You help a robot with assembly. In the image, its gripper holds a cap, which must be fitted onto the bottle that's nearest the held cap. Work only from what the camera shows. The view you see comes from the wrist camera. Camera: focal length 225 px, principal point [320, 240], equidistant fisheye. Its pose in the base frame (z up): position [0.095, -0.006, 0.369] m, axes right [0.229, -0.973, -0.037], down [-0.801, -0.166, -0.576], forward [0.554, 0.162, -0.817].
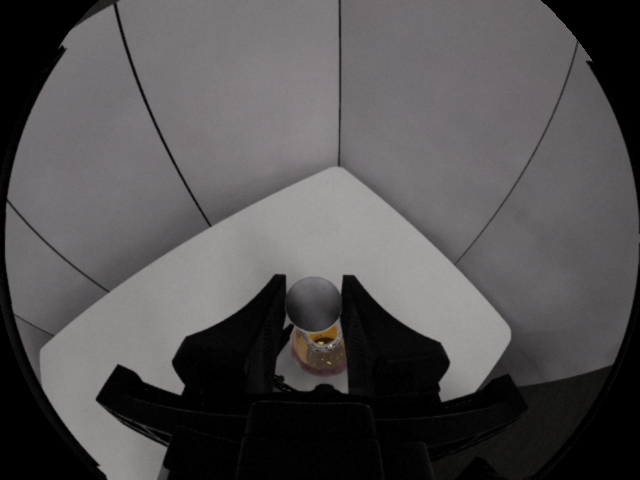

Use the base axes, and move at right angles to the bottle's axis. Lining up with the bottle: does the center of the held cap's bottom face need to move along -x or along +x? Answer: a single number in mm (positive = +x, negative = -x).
-4.8

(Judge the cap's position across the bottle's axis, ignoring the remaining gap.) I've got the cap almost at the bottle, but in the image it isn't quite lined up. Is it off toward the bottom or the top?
top

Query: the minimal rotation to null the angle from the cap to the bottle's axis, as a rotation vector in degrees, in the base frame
[-4, 6, 0]

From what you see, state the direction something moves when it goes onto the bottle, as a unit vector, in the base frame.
[0.00, 0.00, -1.00]
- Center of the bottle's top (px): [323, 327]
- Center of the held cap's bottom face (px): [314, 307]
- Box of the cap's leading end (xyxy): [287, 282, 340, 333]
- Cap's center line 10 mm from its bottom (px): [313, 304]
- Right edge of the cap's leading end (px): [340, 307]
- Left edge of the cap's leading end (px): [287, 307]
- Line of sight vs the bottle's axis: 13 degrees
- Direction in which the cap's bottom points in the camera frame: [0.00, 0.48, 0.88]
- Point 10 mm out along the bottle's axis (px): [322, 324]

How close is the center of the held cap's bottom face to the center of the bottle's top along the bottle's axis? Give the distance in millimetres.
Unclear when looking along the axis: probably 14 to 30 mm. A look from the side would help.
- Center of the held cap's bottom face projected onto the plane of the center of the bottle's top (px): [316, 319]
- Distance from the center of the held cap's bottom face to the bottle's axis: 7.4 mm
